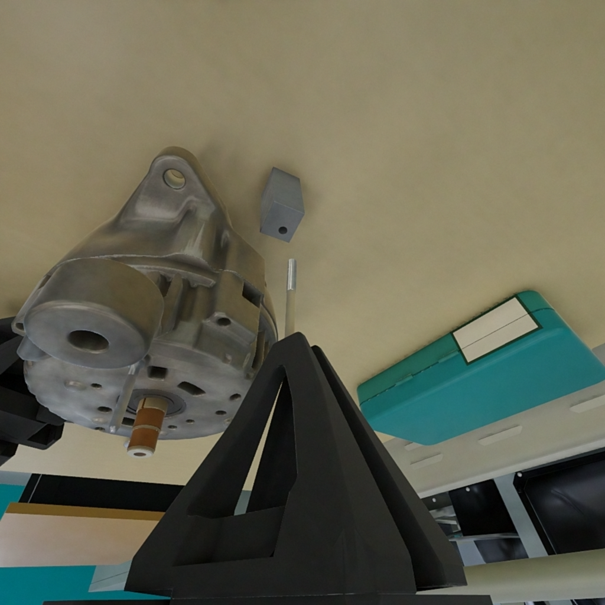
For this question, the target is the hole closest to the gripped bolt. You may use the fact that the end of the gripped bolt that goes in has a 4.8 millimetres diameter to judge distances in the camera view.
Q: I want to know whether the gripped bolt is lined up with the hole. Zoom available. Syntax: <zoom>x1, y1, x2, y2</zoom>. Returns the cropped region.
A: <zoom>230, 210, 330, 310</zoom>
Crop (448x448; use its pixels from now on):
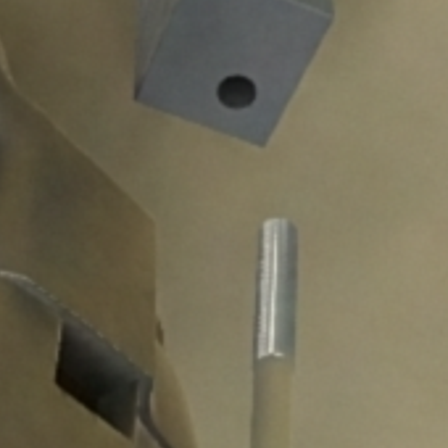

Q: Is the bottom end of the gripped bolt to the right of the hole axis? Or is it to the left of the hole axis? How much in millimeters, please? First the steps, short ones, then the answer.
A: Leading end at (278, 230), hole at (236, 92)
Gap along the axis ≈ 29.3 mm
Pushed straight in, it lands at (267, 96)
Its miss has a component of 30.6 px to the right
Scale that way ≈ 7.32 px/mm
Offset = 30.6 / 7.32 = 4.2 mm
Answer: right, 4.2 mm
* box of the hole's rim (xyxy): [216, 74, 257, 109]
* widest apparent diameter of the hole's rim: 41 px
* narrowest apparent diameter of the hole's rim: 35 px
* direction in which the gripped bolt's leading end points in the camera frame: [0.00, -0.72, 0.69]
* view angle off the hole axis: 33°
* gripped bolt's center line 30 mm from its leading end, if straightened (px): (292, 406)
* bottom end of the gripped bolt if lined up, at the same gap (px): (243, 226)
